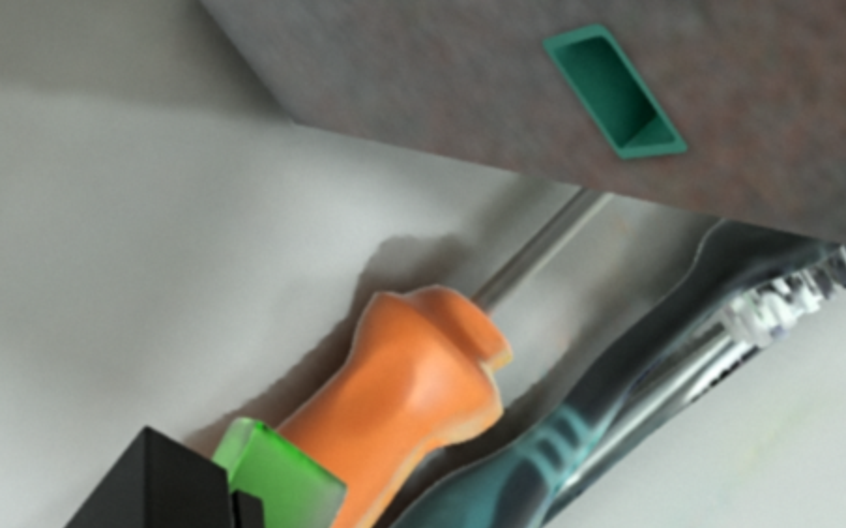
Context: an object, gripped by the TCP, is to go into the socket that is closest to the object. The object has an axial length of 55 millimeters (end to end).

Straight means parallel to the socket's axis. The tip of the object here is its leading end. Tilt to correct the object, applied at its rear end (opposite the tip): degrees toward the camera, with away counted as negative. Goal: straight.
-2°
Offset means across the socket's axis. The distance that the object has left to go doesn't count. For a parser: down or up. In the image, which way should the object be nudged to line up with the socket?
up
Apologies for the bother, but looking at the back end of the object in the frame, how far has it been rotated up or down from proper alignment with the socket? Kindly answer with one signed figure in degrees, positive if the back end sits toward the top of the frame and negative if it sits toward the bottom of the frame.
-19°
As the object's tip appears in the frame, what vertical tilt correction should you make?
Tip tilted down
